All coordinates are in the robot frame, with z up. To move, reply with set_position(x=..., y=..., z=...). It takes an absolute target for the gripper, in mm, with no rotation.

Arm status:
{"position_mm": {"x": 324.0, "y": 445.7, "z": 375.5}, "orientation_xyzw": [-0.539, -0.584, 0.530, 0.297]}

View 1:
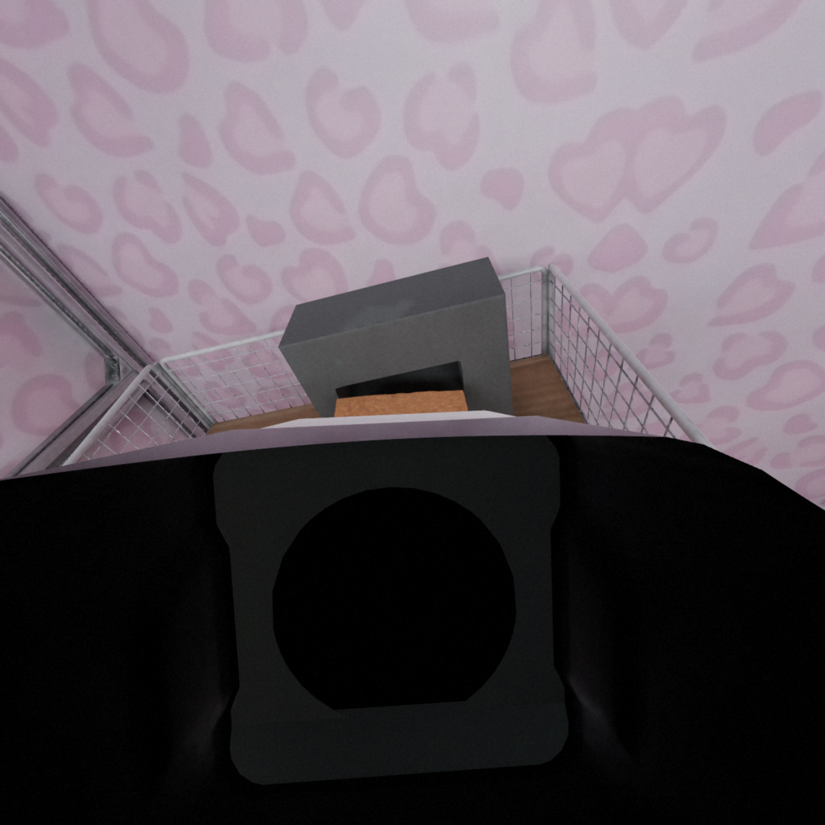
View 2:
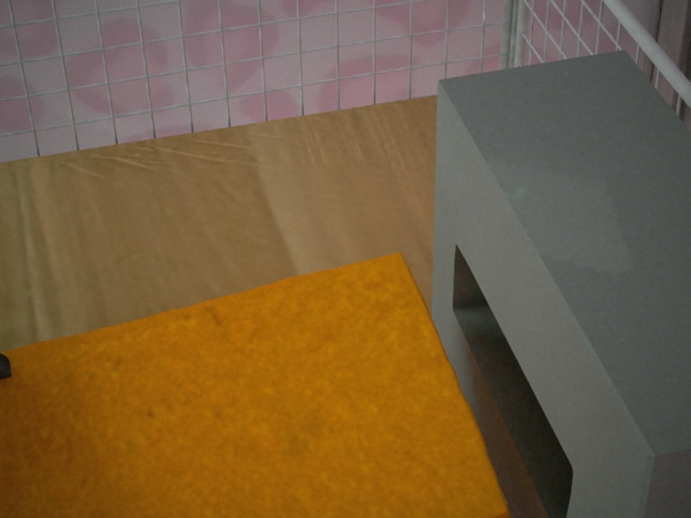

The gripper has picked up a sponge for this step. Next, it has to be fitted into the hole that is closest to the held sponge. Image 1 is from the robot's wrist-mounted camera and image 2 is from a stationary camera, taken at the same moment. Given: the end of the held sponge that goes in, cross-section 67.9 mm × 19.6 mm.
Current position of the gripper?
{"x": 324.0, "y": 445.7, "z": 375.5}

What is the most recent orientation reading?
[-0.539, -0.584, 0.530, 0.297]
